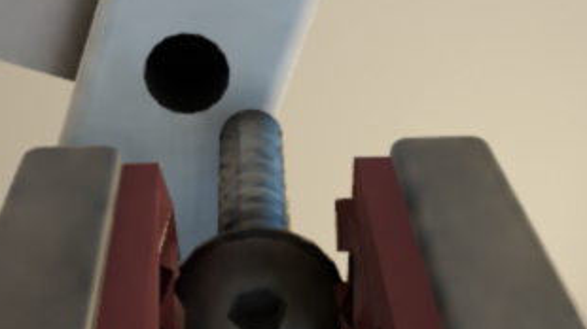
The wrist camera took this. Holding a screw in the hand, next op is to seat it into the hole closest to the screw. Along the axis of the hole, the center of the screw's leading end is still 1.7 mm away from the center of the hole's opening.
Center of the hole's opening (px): (186, 74)
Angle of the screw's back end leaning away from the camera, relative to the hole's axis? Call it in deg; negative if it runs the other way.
0
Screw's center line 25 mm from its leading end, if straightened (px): (260, 306)
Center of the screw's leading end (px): (251, 135)
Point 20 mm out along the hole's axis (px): (179, 190)
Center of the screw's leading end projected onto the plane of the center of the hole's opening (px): (250, 127)
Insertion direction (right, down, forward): [-0.02, -0.46, 0.89]
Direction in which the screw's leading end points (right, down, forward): [-0.01, -0.45, 0.89]
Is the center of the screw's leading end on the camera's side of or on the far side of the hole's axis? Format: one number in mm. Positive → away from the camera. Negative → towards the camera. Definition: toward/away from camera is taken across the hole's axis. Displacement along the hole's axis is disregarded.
+4.3
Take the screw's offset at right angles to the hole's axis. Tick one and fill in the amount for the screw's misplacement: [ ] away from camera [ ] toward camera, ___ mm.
Away from camera, 4.3 mm
